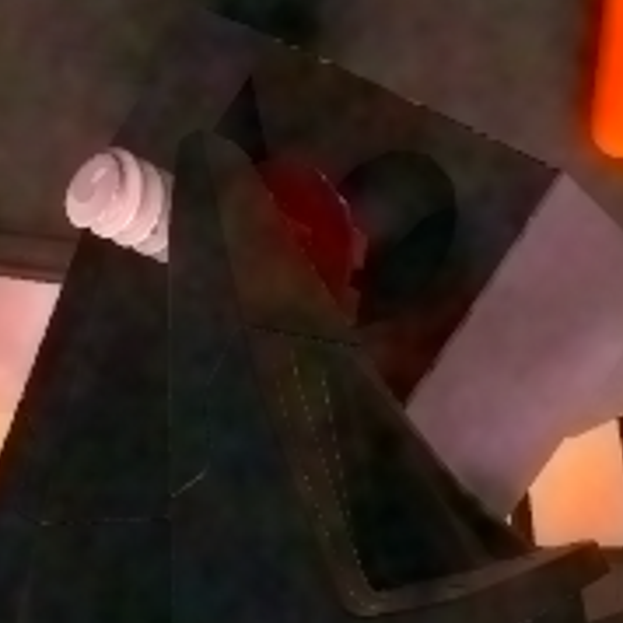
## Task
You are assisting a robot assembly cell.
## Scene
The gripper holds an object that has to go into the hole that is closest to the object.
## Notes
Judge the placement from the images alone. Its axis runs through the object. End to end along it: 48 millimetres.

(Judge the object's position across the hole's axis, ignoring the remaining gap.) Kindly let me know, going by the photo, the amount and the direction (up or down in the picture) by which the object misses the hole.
Down, 13.0 mm
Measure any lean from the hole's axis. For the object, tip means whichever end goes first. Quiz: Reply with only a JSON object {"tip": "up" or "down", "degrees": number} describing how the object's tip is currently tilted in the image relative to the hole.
{"tip": "up", "degrees": 2}
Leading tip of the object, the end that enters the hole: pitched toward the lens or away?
Away
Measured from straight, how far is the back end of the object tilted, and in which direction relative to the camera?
12°, toward the camera
